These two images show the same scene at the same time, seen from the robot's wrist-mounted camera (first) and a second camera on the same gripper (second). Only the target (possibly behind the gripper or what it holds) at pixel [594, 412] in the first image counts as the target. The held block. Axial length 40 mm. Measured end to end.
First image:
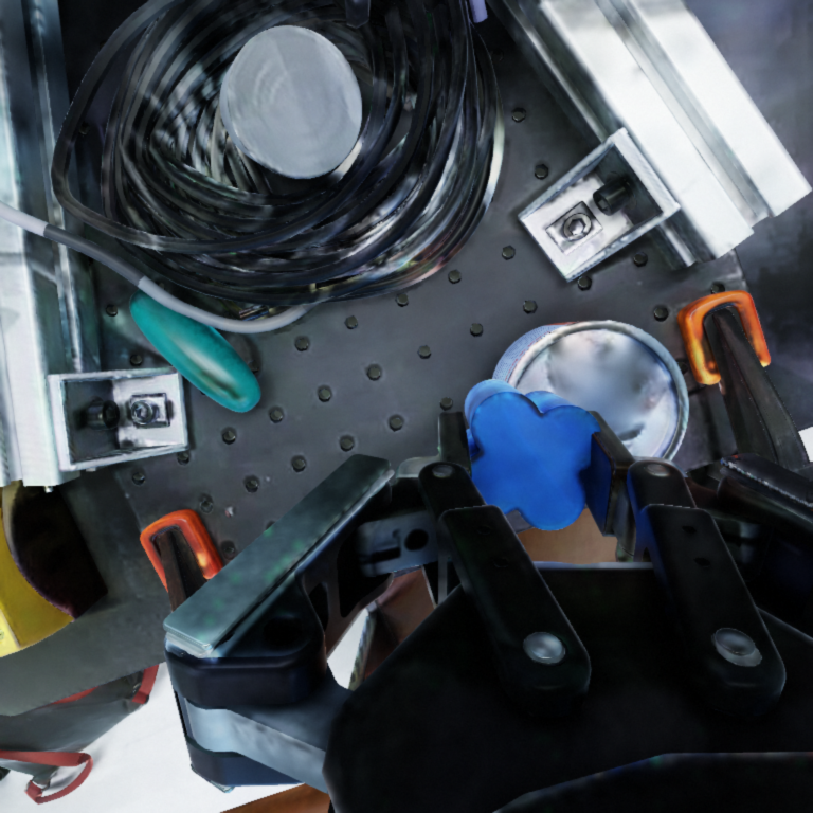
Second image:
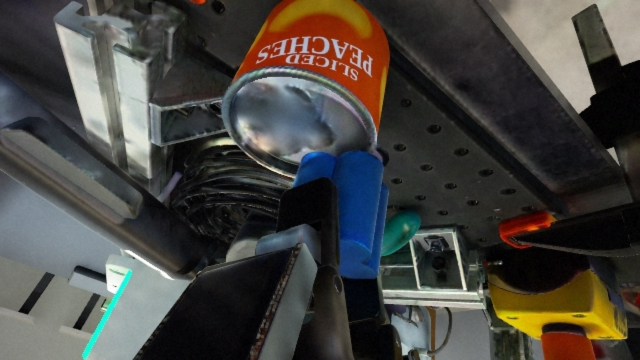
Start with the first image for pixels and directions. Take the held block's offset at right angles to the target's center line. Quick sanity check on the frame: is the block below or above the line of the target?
Below
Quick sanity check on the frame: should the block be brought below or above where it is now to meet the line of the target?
Above
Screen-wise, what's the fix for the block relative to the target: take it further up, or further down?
Take it further up on the screen.
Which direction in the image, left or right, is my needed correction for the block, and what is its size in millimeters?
Right, 29.3 mm
